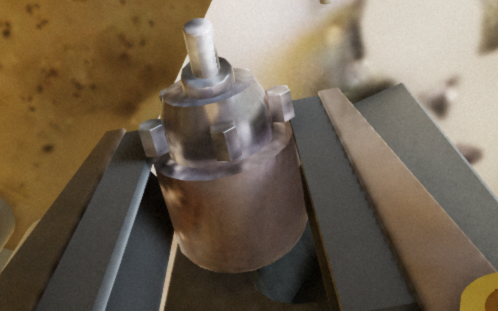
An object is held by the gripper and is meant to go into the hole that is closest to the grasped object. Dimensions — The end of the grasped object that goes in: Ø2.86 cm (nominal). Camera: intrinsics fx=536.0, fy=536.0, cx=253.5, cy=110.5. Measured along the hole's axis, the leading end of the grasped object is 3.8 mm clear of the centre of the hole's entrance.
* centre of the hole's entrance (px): [324, 237]
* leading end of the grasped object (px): [244, 231]
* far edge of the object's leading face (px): [231, 198]
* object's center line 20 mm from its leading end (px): [225, 153]
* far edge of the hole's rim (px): [299, 201]
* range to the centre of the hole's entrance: 11.3 cm
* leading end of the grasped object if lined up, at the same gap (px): [317, 223]
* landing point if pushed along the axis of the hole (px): [252, 244]

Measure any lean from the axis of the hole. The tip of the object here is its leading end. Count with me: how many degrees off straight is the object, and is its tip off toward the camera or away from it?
6 degrees, away from the camera.

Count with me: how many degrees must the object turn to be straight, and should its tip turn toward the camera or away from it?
6 degrees, toward the camera.

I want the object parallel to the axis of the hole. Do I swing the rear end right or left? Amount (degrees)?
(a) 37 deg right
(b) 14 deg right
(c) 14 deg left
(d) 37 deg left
c

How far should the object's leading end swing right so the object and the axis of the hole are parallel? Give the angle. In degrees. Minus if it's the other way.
14

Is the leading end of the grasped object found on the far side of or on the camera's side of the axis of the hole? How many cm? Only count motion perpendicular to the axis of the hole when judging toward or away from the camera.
1.13 cm to the far side

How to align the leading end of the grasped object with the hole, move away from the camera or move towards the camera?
towards

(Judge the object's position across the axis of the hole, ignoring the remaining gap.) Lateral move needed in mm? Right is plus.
14.2 mm
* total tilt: 15 deg
